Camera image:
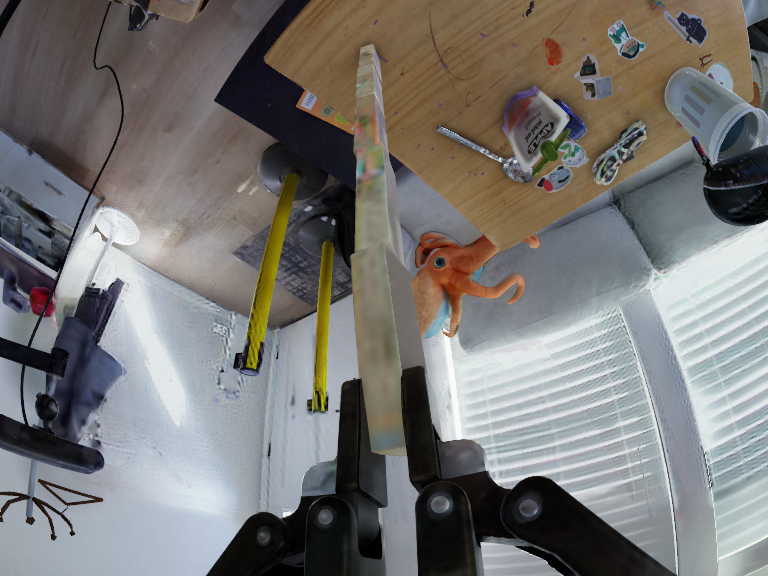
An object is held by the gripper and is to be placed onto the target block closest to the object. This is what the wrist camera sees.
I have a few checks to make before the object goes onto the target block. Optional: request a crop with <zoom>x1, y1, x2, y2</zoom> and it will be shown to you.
<zoom>230, 180, 590, 540</zoom>
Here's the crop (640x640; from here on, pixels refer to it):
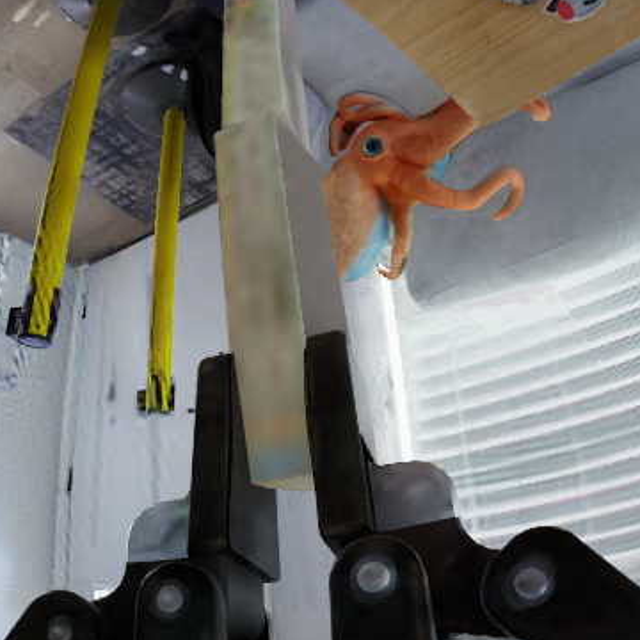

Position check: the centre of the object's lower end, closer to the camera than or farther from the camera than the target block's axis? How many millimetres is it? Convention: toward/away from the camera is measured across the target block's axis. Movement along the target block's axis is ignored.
2.1 mm closer

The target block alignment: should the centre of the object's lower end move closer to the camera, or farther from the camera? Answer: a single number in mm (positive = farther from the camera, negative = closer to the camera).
2.1

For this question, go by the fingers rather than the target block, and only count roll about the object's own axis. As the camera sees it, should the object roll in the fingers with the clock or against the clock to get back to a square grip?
with the clock

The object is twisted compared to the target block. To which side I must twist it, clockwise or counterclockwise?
Clockwise

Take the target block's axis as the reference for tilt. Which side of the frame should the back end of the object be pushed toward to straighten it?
Left

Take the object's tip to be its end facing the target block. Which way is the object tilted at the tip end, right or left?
Left

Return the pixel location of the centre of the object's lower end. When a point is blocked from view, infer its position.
x=268, y=149

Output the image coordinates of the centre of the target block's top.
x=269, y=151

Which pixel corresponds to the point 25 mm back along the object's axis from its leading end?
x=279, y=242

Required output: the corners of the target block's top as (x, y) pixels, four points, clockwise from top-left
x=219, y=126, x=284, y=110, x=313, y=174, x=256, y=187

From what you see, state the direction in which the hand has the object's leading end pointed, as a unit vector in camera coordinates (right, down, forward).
[-0.10, -0.82, 0.57]

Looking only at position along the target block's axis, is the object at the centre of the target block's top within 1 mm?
yes

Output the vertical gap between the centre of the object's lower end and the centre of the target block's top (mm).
0.9

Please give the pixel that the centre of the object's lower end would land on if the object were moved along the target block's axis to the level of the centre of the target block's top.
x=268, y=146

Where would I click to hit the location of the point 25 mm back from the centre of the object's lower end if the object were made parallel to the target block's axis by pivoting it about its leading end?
x=273, y=242
